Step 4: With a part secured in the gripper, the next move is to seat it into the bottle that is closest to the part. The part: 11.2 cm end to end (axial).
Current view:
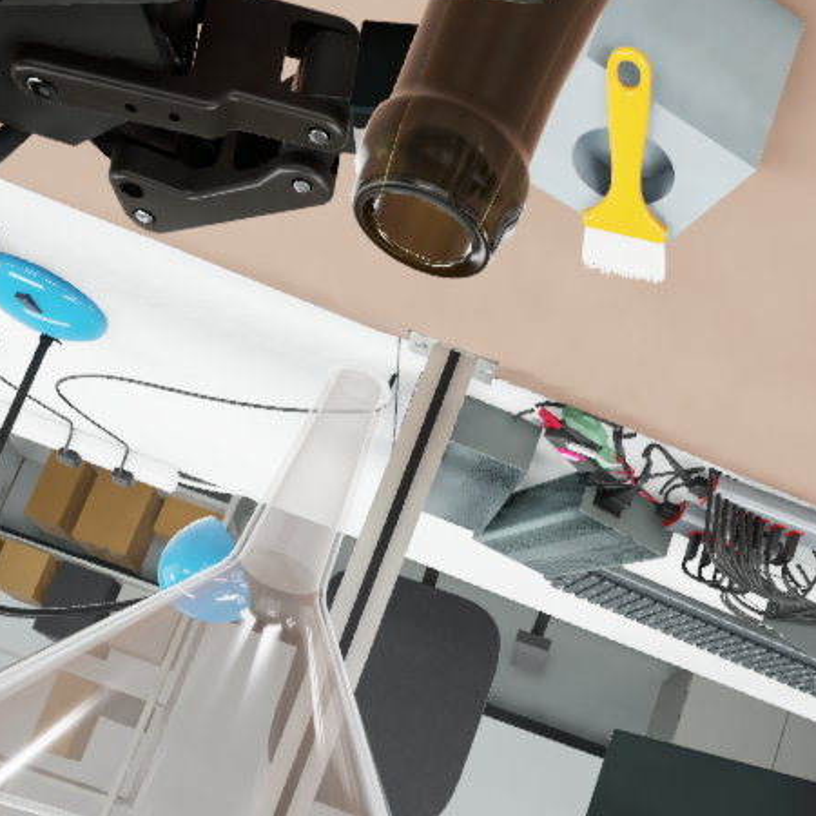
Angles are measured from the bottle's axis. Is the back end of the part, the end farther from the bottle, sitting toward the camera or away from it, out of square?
Toward the camera
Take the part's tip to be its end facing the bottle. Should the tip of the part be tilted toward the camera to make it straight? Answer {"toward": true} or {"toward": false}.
{"toward": true}
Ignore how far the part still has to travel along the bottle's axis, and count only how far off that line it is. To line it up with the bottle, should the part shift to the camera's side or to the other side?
the camera's side
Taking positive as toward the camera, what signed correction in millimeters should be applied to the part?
+3 mm
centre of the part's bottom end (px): (360, 381)
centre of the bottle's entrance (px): (421, 232)
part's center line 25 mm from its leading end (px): (314, 488)
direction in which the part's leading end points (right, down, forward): [0.27, -0.86, 0.42]
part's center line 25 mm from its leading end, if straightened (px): (312, 501)
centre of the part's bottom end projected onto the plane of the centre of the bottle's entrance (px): (417, 239)
